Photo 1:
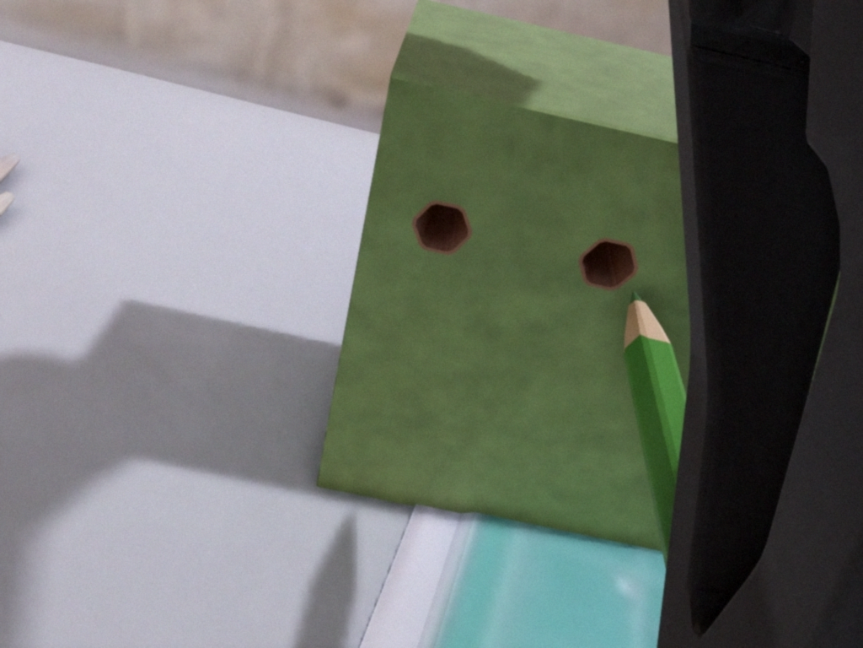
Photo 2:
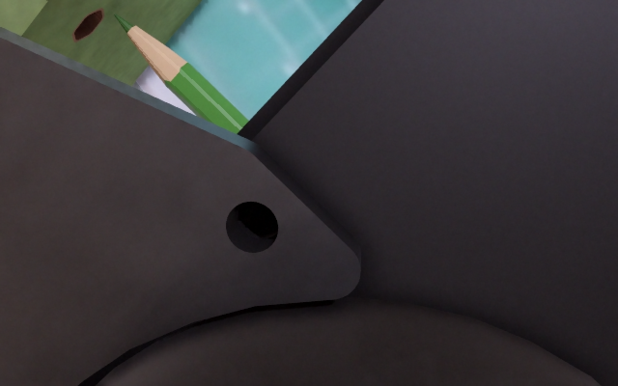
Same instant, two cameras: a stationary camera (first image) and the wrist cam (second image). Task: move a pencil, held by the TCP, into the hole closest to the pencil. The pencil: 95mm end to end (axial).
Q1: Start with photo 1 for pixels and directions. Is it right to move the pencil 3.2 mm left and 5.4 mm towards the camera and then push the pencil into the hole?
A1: Yes. It's already straight, so go ahead.
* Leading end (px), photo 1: (633, 292)
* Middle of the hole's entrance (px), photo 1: (608, 264)
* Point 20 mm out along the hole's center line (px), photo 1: (620, 328)
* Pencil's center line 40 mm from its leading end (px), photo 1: (669, 441)
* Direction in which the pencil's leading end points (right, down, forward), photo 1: [0.08, -0.53, 0.85]
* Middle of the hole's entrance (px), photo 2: (88, 25)
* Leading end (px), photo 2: (114, 14)
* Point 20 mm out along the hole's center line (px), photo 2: (153, 85)
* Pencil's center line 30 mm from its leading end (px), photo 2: (208, 104)
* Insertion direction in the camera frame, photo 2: [-0.73, -0.68, -0.10]
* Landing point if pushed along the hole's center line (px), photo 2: (108, 8)
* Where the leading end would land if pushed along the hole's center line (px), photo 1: (632, 286)
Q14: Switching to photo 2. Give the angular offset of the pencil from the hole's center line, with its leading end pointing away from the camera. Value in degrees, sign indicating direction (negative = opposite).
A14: 1.0
